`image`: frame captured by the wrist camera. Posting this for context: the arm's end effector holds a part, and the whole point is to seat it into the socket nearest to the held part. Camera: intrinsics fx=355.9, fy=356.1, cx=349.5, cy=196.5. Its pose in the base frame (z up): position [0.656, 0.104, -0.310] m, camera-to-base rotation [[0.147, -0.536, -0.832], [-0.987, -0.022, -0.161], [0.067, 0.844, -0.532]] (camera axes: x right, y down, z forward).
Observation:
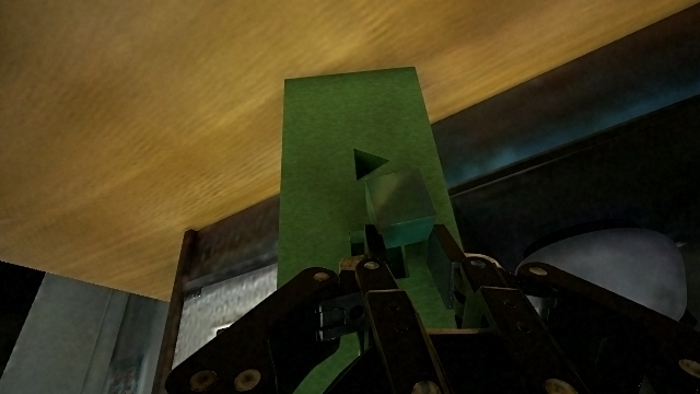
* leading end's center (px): (396, 222)
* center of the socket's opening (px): (378, 253)
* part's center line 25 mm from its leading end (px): (399, 196)
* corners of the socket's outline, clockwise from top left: (348, 231), (401, 226), (409, 277), (352, 283)
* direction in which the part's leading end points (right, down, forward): [0.05, 0.51, 0.86]
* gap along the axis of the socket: 11.0 mm
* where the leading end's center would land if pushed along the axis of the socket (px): (395, 232)
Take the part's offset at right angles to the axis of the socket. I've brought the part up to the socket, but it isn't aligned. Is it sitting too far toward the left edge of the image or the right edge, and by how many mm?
The right edge, 8.3 mm
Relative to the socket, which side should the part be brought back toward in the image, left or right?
Left
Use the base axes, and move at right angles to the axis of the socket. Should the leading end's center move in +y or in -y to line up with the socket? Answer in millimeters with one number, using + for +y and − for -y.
10.1
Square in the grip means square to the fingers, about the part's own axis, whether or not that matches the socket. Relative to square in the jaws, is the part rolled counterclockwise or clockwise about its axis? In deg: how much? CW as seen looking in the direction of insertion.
counterclockwise, 11 deg
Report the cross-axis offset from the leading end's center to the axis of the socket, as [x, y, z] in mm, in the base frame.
[-2.2, 10.1, 11.1]
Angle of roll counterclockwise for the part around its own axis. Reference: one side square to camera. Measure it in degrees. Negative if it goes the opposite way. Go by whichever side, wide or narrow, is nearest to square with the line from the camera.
23
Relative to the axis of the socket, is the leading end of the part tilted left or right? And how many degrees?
left, 1 deg
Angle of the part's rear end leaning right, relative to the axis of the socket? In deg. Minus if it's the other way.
1
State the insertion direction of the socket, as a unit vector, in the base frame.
[-0.98, -0.21, 0.00]
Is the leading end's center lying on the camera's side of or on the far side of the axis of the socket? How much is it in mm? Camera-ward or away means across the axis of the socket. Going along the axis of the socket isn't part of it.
far side, 12.7 mm
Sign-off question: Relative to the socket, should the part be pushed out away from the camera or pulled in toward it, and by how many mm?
In toward the camera, 12.7 mm
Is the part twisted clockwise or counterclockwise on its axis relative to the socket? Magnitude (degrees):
counterclockwise, 8 deg
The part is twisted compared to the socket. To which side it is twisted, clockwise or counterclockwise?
Counterclockwise
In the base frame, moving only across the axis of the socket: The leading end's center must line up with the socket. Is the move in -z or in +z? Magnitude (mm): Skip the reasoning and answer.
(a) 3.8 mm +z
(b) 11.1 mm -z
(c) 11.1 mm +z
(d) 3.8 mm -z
c
